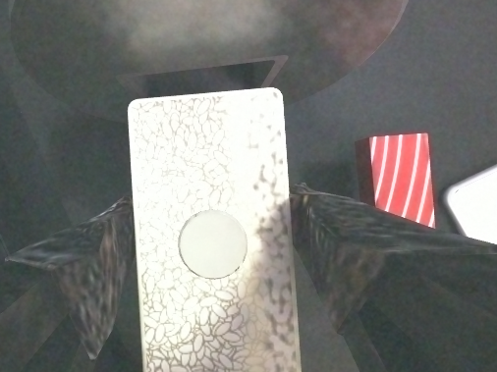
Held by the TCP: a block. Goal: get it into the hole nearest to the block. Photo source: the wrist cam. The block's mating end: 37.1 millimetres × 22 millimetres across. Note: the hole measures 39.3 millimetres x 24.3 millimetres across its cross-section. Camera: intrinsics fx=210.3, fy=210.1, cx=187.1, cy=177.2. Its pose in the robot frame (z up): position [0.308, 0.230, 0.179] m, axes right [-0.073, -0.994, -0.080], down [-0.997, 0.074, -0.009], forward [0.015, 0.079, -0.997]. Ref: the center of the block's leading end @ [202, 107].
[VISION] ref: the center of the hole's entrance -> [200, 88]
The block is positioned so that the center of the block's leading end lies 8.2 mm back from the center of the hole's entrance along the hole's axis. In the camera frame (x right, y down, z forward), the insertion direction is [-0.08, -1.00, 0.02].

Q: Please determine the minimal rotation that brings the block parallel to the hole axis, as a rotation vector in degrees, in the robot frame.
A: [0, 0, 1]

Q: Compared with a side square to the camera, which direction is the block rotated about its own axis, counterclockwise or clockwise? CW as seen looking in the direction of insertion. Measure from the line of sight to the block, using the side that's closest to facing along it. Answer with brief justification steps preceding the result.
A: Across its leading end, its midline runs from [139, 112] to [267, 102]
Square to the camera, that would run from [140, 113] to [267, 101]
So it's rolled about 2° clockwise
Answer: Clockwise

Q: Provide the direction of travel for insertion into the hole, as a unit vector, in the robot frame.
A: [1.00, 0.00, 0.00]

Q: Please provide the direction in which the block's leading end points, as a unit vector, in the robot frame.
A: [1.00, -0.01, -0.01]

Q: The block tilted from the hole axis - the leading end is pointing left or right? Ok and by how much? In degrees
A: Right, 1 degree

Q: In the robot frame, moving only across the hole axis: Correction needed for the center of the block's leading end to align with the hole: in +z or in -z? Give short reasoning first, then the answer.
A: Move right ≈ -0.2 mm, along [0.00, -1.00, 0.01]
Move away from the camera ≈ 6.3 mm, along [0.00, -0.01, -1.00]
z: -0.2 × 0.01 + 6.3 × -1.0 = -6.3 mm
Answer: -z

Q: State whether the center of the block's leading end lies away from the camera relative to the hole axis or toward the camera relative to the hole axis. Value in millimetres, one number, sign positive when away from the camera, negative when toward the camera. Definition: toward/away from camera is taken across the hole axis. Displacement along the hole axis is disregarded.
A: -6.3

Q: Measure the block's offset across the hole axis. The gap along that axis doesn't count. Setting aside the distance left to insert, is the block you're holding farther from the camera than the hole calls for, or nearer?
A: Nearer

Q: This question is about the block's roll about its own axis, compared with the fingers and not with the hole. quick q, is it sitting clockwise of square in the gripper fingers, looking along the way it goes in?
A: yes

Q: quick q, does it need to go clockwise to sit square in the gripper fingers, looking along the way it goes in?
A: no

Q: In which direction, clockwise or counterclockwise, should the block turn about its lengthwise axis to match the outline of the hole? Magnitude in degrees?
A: Counterclockwise, 1 degree

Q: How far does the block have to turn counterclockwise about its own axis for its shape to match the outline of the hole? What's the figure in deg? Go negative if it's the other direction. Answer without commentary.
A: 1
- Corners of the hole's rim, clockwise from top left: [125, 77], [277, 59], [254, 97], [149, 108]
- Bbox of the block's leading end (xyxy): [126, 84, 282, 123]
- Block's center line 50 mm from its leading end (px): [213, 283]
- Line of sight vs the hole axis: 67 degrees
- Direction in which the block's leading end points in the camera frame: [-0.06, -1.00, 0.02]
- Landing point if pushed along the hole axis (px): [200, 79]
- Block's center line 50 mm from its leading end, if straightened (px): [215, 283]
